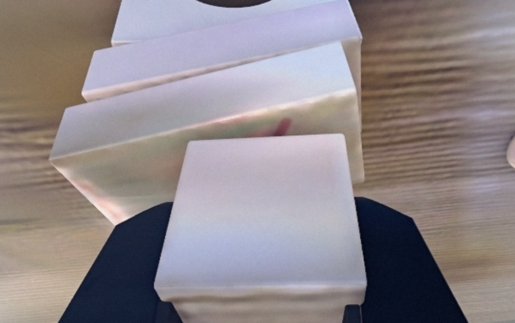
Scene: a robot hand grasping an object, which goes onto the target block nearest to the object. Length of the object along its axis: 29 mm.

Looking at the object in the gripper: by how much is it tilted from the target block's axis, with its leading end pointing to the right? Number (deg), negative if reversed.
+6
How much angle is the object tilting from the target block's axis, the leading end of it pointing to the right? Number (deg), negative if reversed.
+6
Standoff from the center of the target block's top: 4.1 mm
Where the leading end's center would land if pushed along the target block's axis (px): [269, 170]
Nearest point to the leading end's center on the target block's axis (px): [218, 189]
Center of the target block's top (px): [218, 173]
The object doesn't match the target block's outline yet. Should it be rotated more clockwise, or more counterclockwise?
It should be rotated more counterclockwise.
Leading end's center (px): [270, 186]
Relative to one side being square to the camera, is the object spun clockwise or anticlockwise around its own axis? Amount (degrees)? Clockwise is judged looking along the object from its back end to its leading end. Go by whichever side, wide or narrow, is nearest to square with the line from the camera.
6° anticlockwise
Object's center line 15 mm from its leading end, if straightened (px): [277, 254]
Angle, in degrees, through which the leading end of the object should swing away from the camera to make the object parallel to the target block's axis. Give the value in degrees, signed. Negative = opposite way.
-5
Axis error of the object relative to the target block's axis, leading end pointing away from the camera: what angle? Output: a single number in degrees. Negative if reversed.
+5
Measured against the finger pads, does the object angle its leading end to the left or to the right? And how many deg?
0°
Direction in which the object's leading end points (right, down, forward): [0.03, -0.70, 0.71]
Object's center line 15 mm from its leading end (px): [268, 251]
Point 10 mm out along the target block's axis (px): [219, 214]
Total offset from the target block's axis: 10.4 mm
